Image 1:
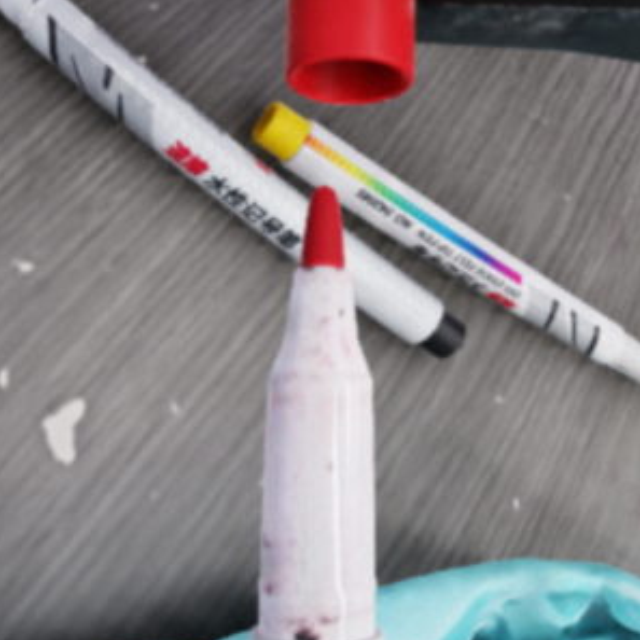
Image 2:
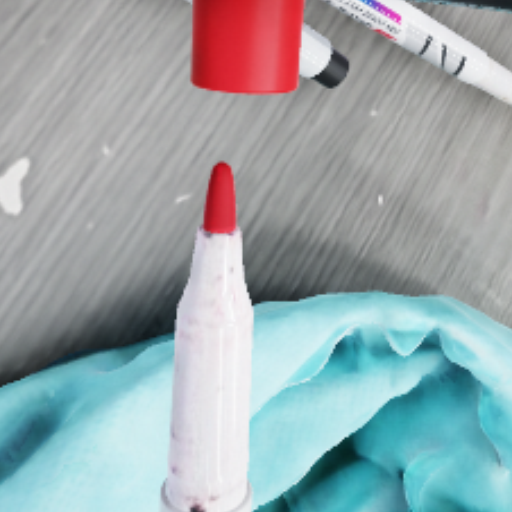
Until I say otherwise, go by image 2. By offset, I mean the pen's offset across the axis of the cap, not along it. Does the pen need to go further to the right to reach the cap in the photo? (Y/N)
Y
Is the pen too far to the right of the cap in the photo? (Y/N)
N
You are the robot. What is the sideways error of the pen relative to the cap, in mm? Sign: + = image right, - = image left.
-1.8 mm
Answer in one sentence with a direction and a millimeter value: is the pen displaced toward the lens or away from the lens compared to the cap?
It is displaced 2.2 mm away from the lens.
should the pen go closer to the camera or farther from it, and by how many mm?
closer to the camera, 2.2 mm
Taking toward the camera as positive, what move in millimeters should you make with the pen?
2.2 mm
